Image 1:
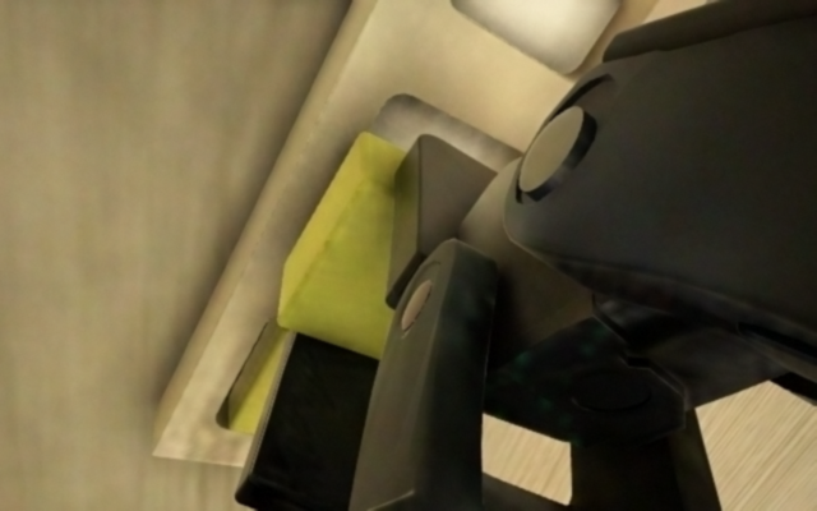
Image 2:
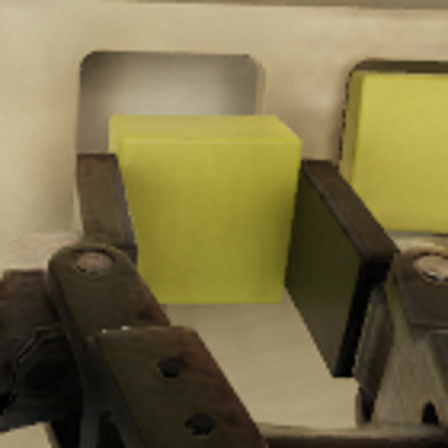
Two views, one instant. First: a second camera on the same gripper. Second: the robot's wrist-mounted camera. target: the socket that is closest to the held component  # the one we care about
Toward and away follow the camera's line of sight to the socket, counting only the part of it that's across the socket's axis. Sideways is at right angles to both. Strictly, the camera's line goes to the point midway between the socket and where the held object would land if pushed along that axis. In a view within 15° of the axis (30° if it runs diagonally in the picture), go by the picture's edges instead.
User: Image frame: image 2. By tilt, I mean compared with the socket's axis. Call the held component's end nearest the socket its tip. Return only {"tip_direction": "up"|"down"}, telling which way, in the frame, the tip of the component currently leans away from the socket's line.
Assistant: {"tip_direction": "up"}
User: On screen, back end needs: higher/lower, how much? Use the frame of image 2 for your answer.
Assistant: Higher, 7°
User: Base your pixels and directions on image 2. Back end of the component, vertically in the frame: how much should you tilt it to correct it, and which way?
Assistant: 7°, up
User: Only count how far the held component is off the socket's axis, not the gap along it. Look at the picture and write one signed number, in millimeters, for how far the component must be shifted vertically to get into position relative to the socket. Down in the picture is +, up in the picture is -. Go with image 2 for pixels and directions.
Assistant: -7.5 mm
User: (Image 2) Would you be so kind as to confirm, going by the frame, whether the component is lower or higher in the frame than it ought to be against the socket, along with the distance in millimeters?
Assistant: Lower, 7.5 mm
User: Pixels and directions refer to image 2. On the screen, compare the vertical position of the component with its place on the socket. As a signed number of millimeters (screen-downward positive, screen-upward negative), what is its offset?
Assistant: +7.5 mm
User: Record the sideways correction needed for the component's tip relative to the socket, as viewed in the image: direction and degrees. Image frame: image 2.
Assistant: Right, 7°
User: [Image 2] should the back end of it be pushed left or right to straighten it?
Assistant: left
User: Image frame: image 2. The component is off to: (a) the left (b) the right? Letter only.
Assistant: b
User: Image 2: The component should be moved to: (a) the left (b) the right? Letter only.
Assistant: a
